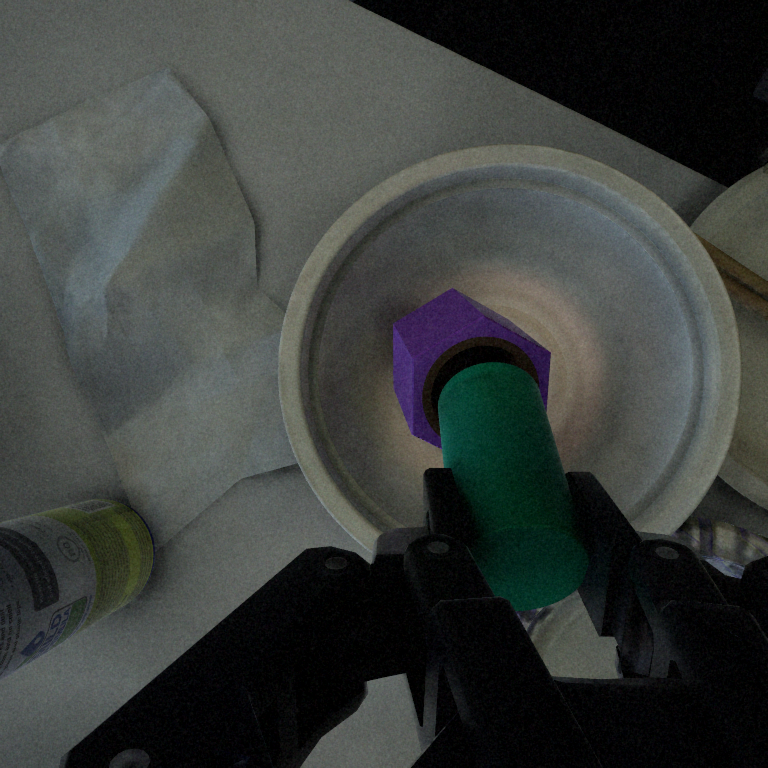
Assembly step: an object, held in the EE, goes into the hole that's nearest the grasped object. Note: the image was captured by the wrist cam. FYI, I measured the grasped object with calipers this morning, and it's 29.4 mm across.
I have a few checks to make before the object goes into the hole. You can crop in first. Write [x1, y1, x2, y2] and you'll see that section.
[330, 310, 670, 650]
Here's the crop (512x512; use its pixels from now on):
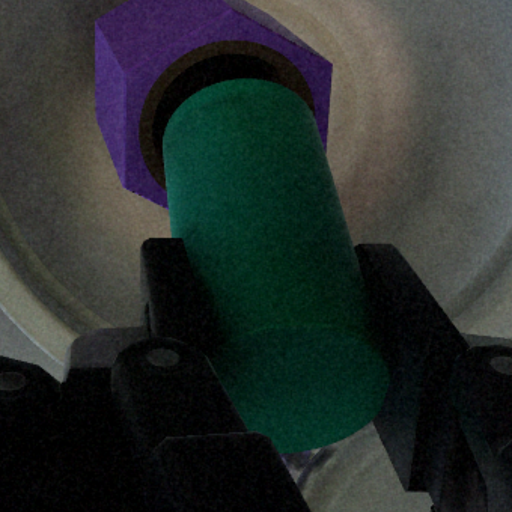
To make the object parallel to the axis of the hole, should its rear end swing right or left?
Right
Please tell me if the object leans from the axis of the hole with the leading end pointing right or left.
Right
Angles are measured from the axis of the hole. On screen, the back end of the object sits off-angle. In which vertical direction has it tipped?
Down
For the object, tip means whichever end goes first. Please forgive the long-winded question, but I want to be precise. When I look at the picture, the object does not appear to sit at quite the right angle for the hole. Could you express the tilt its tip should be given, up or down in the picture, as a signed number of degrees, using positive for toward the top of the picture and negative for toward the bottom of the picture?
-18°
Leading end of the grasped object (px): (239, 140)
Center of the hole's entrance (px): (227, 127)
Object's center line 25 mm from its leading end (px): (257, 230)
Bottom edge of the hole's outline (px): (224, 197)
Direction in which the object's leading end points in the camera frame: [0.00, -0.60, 0.80]
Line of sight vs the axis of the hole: 24 degrees
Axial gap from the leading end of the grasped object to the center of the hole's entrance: 0.0074 m
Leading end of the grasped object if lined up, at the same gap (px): (237, 140)
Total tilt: 19 degrees
